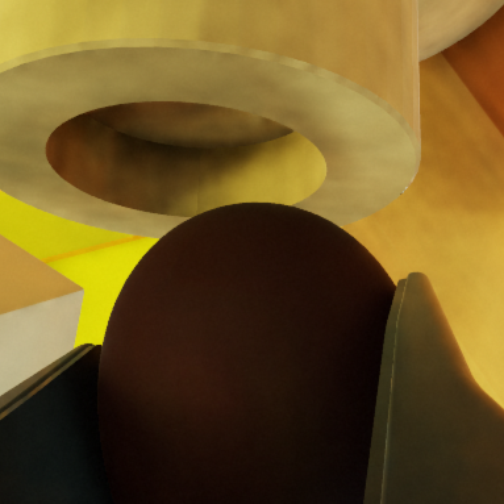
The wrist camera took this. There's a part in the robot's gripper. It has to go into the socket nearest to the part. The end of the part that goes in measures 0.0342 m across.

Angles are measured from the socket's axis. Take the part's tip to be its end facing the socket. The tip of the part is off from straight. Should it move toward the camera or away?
away

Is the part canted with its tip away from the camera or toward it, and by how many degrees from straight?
Tip toward the camera, 12°
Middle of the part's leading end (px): (236, 205)

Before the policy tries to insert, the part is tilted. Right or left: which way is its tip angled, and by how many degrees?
Left, 12 degrees

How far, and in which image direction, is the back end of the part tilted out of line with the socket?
12° to the right
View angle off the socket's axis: 66°

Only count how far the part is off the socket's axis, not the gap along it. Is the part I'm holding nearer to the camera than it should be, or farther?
It's nearer than it should be.

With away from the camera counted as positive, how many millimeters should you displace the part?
5.9 mm
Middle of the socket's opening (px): (187, 168)
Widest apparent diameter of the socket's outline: 281 px
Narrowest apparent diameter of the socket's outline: 114 px
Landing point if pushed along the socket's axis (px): (239, 153)
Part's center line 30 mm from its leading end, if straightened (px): (222, 454)

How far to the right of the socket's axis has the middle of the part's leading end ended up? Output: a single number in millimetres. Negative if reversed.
6.6
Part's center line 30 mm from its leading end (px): (272, 451)
